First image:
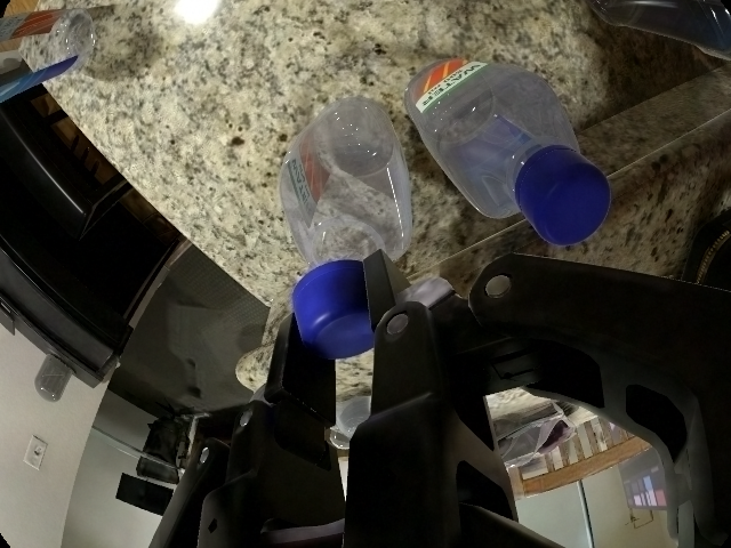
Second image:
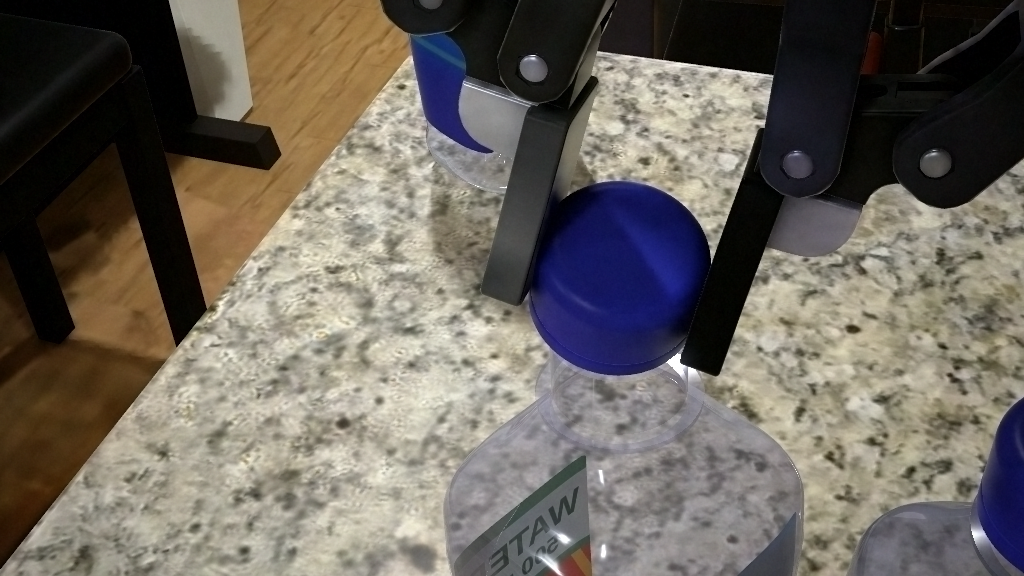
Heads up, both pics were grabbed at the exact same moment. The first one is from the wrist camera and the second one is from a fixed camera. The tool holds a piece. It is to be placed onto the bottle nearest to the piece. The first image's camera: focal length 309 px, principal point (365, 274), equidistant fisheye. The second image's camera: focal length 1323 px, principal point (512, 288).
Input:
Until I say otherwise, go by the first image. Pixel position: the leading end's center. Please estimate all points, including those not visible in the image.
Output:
(336, 293)
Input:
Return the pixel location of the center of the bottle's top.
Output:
(342, 278)
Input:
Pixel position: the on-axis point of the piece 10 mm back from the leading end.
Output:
(344, 315)
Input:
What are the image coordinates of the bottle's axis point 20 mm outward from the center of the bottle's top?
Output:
(338, 322)
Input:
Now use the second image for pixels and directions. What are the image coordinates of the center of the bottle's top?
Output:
(618, 332)
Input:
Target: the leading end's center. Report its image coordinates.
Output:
(612, 300)
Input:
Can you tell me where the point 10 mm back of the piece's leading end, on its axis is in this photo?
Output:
(620, 271)
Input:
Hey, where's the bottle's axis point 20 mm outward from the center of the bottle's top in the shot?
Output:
(618, 247)
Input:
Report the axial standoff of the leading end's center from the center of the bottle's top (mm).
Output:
6.9
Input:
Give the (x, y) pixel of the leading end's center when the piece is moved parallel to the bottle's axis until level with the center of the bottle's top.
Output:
(612, 328)
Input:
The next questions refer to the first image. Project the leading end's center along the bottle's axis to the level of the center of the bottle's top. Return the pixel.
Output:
(337, 279)
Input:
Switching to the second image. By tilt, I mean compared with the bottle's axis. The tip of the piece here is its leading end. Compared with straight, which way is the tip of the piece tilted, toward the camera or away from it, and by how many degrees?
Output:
Away from the camera, 17.8°
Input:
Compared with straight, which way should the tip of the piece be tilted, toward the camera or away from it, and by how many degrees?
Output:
Toward the camera, 17.8°
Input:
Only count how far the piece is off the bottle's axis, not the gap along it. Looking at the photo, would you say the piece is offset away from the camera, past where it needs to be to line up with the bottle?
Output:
Yes
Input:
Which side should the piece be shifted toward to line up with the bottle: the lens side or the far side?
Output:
the lens side
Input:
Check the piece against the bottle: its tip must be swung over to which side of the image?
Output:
Right
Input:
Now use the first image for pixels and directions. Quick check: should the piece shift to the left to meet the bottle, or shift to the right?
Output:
It should shift to the right.
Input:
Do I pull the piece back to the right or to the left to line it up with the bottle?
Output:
right
